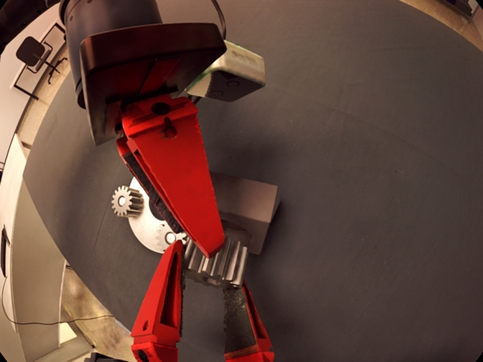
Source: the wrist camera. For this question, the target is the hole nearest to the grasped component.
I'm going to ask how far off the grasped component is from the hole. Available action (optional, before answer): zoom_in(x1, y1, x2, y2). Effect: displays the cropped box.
zoom_in(160, 170, 300, 310)
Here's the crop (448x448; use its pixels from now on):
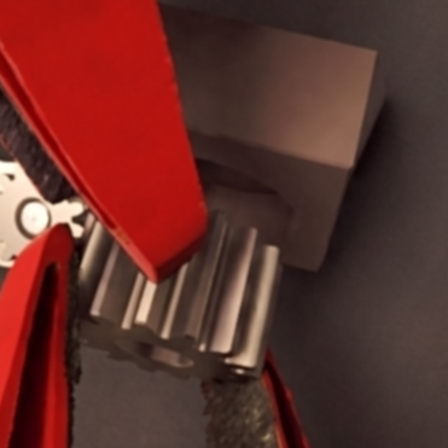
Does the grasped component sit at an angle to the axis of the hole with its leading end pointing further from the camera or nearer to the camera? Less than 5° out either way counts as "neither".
neither
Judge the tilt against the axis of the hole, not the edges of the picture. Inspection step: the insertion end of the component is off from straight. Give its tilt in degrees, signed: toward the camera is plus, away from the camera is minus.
-3.6°
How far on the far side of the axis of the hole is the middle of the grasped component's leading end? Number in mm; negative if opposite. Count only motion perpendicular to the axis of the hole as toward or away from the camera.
-20.3
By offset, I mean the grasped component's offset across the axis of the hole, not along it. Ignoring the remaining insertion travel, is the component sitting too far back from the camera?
No.
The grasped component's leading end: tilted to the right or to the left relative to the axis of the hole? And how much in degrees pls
3.4° left
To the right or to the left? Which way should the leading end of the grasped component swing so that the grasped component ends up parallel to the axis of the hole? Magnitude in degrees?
3.4° right
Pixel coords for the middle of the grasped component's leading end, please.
(185, 243)
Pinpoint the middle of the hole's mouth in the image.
(211, 202)
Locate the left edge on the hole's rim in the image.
(127, 171)
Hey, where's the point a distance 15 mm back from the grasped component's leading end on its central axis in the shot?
(167, 307)
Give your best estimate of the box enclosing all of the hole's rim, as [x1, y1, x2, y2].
[128, 154, 297, 241]
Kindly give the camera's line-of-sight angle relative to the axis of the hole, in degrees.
67.2
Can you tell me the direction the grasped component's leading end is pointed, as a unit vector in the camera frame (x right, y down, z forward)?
[0.19, -0.72, 0.66]
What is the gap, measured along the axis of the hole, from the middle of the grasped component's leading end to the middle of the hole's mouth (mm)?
19.6
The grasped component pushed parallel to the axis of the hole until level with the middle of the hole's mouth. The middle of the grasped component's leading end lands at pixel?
(212, 165)
